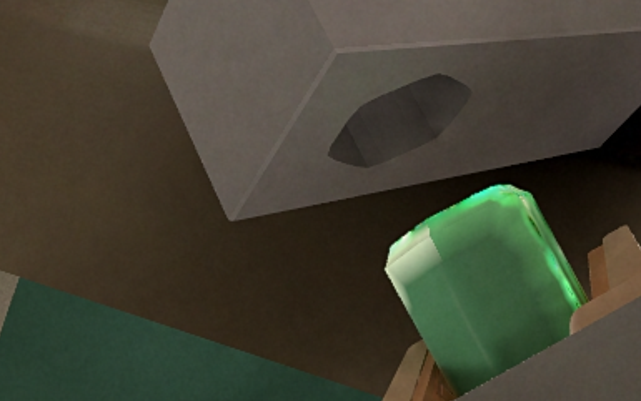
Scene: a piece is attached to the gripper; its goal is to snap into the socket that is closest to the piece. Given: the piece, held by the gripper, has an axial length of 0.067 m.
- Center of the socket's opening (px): [401, 122]
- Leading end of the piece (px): [449, 210]
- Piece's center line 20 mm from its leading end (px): [512, 329]
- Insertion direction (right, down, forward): [-0.49, -0.80, 0.34]
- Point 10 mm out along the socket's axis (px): [429, 173]
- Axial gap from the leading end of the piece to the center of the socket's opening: 18 mm
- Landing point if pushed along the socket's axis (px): [395, 113]
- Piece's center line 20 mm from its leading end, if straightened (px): [512, 326]
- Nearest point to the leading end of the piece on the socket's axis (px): [453, 218]

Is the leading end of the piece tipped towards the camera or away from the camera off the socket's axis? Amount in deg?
Towards, 11.2°

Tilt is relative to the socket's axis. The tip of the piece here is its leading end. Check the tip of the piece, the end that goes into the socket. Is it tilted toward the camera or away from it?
Toward the camera

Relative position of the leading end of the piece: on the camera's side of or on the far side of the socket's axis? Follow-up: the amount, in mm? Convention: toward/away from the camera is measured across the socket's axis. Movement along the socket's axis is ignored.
Camera's side, 4 mm

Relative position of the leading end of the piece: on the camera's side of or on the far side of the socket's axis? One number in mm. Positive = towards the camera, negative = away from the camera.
4
